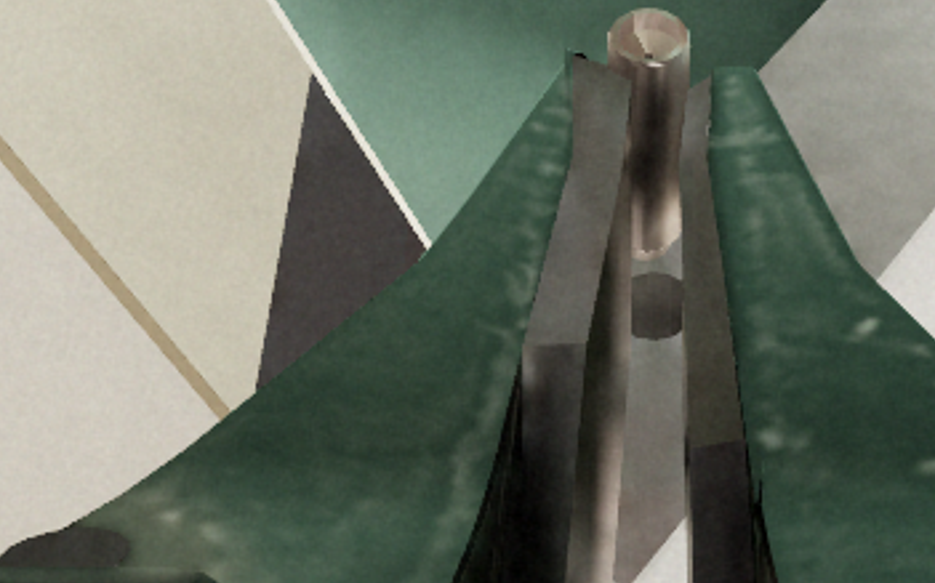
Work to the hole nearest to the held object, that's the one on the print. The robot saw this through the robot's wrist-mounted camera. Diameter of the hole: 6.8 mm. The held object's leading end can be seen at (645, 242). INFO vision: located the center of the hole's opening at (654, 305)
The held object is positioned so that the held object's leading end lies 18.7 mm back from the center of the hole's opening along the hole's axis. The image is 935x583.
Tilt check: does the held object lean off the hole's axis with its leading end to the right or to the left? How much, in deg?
Left, 1°

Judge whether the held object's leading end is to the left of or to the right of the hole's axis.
Left

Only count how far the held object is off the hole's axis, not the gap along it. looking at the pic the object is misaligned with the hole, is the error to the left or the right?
to the left

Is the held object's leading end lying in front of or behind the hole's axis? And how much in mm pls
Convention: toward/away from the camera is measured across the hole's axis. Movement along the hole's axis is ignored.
In front, 9.0 mm

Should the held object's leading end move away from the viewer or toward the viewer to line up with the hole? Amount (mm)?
Away, 9.0 mm
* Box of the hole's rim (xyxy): [612, 272, 695, 339]
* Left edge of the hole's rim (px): (611, 306)
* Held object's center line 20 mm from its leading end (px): (648, 46)
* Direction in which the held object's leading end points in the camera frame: [-0.01, 0.79, 0.61]
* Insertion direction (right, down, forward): [0.02, 0.79, 0.61]
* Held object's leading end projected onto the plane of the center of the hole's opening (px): (647, 400)
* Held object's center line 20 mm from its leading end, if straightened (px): (642, 45)
